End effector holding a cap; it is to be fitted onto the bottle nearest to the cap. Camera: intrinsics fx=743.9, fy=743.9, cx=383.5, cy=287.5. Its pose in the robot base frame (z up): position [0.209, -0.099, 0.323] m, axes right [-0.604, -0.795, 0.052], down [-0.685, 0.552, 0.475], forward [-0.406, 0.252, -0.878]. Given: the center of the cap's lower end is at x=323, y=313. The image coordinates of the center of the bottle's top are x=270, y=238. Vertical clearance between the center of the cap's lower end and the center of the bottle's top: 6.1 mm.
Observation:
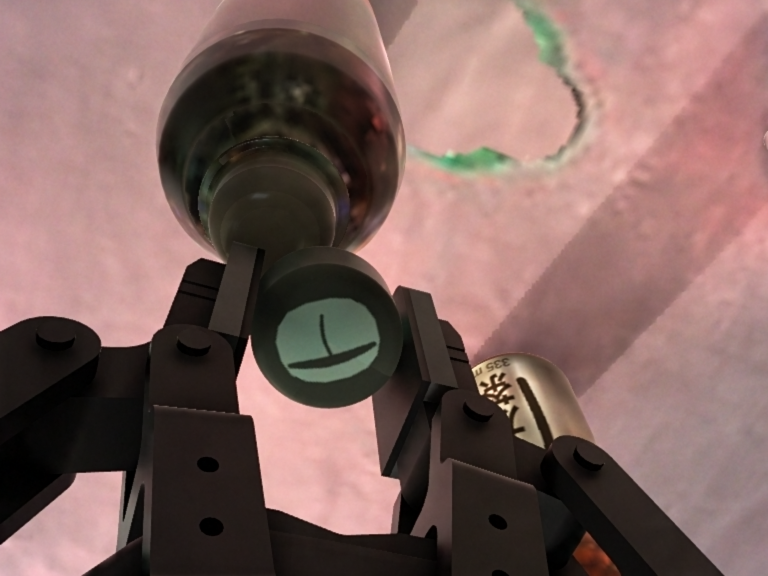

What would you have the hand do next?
Swing the cap's back end 3° to the left and 11° away from the viewer, pivoting on its leading end. Move the cap 12.3 mm to the left and 12.6 mm toward the viewer. Then push it straight on.

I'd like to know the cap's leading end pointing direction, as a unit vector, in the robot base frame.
[-0.09, 0.17, -0.98]

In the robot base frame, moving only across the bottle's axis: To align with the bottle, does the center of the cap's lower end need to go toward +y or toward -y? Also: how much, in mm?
-y, 0.5 mm

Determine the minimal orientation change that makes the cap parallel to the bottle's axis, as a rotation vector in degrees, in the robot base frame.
[-10, -5, 0]

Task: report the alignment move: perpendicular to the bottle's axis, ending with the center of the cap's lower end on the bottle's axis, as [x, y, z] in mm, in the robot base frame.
[17.5, -0.5, 0.0]

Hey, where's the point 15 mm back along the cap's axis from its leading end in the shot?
x=327, y=340

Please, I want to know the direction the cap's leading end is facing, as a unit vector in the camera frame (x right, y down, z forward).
[-0.13, -0.31, 0.94]

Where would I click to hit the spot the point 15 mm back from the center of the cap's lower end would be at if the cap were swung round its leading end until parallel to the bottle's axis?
x=321, y=354

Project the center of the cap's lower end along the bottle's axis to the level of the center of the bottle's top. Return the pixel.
x=323, y=298
